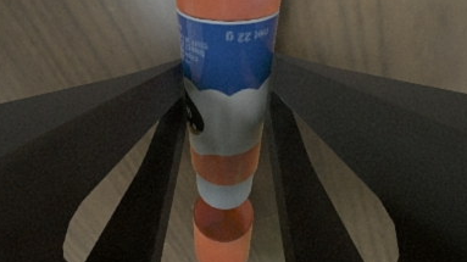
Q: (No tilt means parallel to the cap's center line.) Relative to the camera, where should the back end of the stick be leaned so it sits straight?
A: Away from the camera
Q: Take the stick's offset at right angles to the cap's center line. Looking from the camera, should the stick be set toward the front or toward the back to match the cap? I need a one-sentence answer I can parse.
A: It should be set toward the front.
